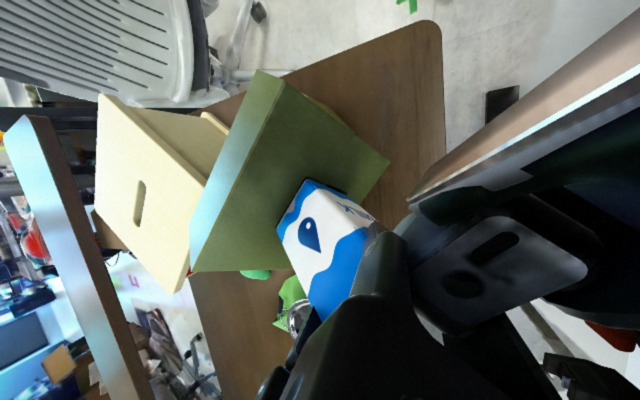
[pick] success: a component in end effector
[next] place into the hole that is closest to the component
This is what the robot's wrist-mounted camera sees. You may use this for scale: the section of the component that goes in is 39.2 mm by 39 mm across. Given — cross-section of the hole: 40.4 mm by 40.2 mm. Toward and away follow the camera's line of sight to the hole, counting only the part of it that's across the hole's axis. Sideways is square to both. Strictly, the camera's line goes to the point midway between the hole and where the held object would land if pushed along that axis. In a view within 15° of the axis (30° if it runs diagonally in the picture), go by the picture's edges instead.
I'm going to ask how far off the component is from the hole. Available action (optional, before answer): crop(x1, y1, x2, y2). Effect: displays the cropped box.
crop(250, 140, 390, 280)
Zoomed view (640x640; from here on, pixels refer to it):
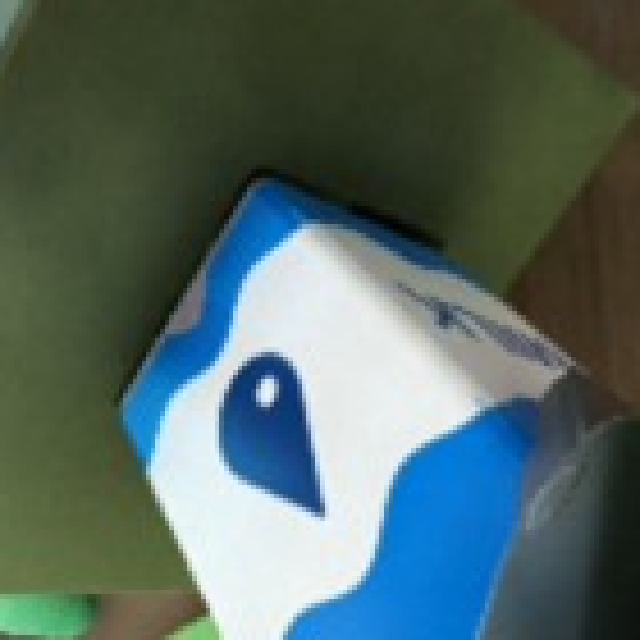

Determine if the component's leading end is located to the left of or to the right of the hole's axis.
Left

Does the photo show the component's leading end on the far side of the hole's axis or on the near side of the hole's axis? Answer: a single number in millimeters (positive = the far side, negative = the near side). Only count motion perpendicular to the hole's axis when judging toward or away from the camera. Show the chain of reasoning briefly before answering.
Leading end at (286, 329), hole at (289, 320)
Gap along the axis ≈ 2.2 mm
Pushed straight in, it lands at (279, 320)
Its miss has a component of 6.5 px to the near side
Scale that way ≈ 4.61 px/mm
Offset = 6.5 / 4.61 = 1.4 mm
Final answer: -1.4

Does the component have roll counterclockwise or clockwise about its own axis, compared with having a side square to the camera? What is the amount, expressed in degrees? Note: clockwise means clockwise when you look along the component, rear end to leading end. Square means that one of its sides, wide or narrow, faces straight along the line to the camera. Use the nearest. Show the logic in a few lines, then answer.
Across its leading end, its midline runs from (221, 432) to (355, 218)
Square to the camera, that would run from (181, 412) to (388, 247)
So it's rolled about 26° counterclockwise
Final answer: 26° counterclockwise

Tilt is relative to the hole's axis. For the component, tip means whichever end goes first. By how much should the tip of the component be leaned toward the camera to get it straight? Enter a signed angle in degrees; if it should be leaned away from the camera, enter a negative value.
5°
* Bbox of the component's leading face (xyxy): [109, 171, 443, 451]
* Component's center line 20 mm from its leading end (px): (355, 415)
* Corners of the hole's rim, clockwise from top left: (256, 161), (451, 240), (314, 438), (106, 410)
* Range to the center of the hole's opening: 13.1 cm
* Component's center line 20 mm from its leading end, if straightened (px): (358, 423)
